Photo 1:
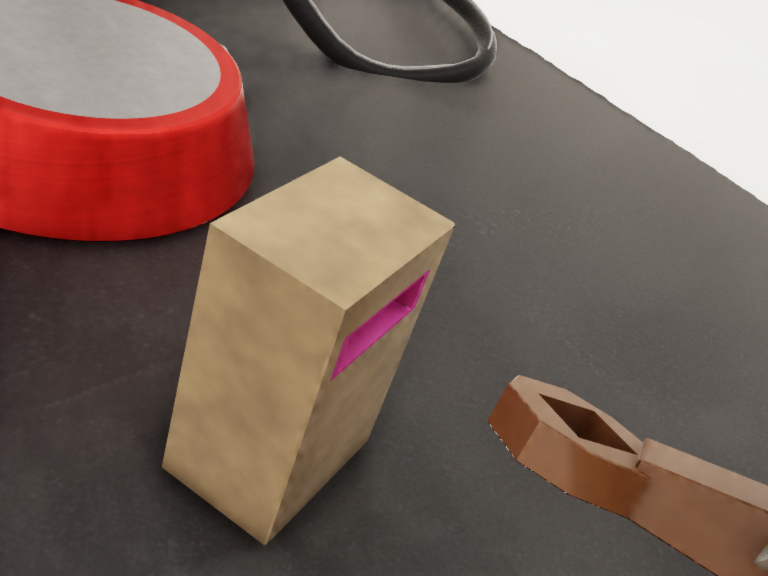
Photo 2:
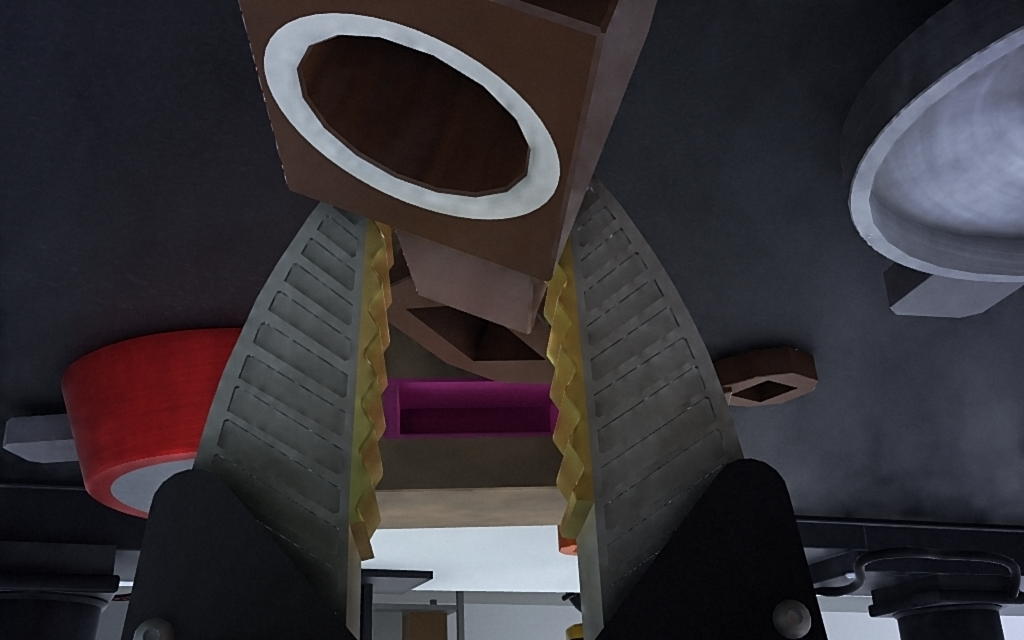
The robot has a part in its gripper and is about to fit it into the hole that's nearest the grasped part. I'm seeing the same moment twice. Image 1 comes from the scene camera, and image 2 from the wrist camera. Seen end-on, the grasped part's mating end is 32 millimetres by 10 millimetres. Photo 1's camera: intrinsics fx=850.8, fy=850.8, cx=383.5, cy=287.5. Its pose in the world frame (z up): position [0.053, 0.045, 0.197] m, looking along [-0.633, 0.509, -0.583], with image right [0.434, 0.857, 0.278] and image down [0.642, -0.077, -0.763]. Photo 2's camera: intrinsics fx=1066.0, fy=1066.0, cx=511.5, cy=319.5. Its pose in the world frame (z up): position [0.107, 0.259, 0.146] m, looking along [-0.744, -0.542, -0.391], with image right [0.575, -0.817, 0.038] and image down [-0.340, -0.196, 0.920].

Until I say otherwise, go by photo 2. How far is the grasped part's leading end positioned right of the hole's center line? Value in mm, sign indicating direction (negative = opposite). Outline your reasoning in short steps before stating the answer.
Leading end at [482, 348], hole at [478, 407]
Gap along the axis ≈ 31.9 mm
Pushed straight in, it lands at [476, 406]
Its miss has a component of 2.5 px left
Scale that way ≈ 4.9 px/mm
Offset = 2.5 / 4.9 = 0.5 mm
=> -0.5
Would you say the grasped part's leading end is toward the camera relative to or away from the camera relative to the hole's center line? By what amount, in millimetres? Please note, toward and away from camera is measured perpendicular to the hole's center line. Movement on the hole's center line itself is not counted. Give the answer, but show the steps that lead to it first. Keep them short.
Photo 2: leading end at [482, 348], hole at [478, 407]
Photo 1: leading end at [502, 397], hole at [383, 321]
Let g be the gap along the axis, d the offset away from photo 2's camera, and s the offset to the right in photo 2
s ≈ -0.5 mm
In photo 2 it looks 10.3 mm out along the axis: 0.32 g + 0.95 d = 10.3
In photo 1 it looks 31.0 mm out along the axis: 0.97 g + 0.13 d - 0.22 s = 31.0
Solving: g = 31.8 mm, d = 0.1 mm
=> away, 0.1 mm
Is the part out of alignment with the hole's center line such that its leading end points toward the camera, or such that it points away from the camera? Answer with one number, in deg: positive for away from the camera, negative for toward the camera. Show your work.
If it were straight, the part would be seen about 22° from end-on
It's seen about 22° from end-on
Its tail end leans 22 - 22 = 0°
=> 0
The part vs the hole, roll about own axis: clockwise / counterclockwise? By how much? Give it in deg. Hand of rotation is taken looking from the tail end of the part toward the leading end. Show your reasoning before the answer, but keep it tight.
Across its leading end, its midline runs from [447, 335] to [517, 361]
Matched to the hole, that would run from [444, 349] to [520, 348]
So it's rolled about 22° clockwise
=> clockwise, 22°
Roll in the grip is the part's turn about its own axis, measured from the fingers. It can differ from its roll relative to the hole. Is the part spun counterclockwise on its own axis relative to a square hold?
no
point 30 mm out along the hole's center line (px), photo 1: [494, 393]
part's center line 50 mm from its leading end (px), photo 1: [714, 530]
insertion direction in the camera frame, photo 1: [-0.82, -0.51, 0.28]
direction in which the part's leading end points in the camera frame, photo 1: [-0.82, -0.50, 0.27]
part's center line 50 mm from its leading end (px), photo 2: [495, 211]
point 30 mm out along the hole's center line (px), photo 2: [484, 353]
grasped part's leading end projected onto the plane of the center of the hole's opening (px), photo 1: [384, 321]
